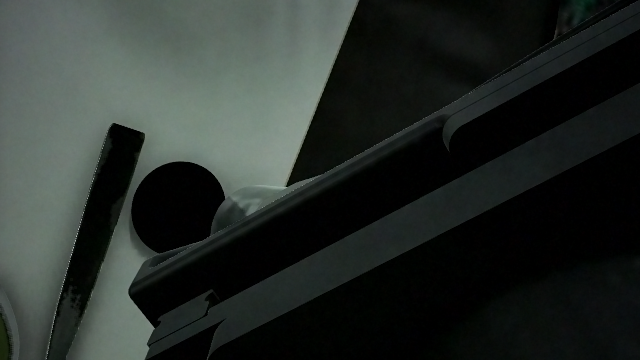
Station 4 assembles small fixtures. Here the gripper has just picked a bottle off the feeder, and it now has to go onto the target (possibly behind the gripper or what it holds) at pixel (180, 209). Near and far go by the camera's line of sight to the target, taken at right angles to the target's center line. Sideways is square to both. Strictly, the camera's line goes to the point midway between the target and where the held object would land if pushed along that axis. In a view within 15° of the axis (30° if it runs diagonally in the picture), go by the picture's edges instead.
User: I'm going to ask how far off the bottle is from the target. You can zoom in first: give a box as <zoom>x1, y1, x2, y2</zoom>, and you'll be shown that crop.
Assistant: <zoom>160, 80, 440, 360</zoom>
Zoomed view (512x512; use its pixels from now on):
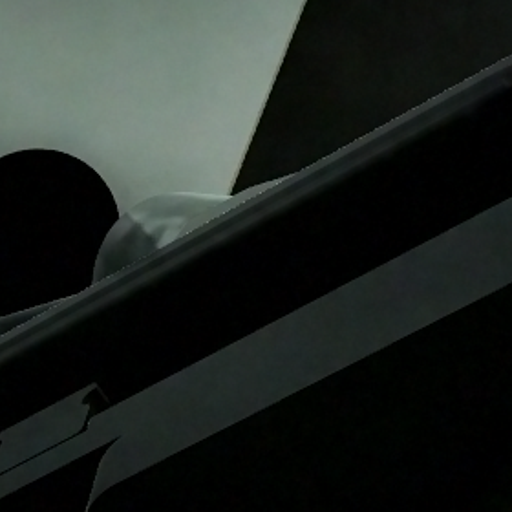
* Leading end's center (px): (177, 281)
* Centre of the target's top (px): (38, 236)
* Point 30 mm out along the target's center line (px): (95, 265)
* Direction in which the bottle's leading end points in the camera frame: [-0.48, -0.03, 0.88]
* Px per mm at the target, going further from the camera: 5.1
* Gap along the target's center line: 0.0205 m
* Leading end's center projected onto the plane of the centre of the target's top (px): (133, 261)

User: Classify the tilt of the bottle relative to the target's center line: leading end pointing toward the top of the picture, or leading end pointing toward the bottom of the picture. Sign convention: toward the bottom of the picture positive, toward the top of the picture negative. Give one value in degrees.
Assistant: 4

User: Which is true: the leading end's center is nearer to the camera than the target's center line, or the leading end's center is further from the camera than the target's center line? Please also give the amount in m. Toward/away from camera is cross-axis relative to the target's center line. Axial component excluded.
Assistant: 0.0198 m further

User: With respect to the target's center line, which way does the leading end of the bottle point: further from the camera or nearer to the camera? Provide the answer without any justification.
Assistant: Further
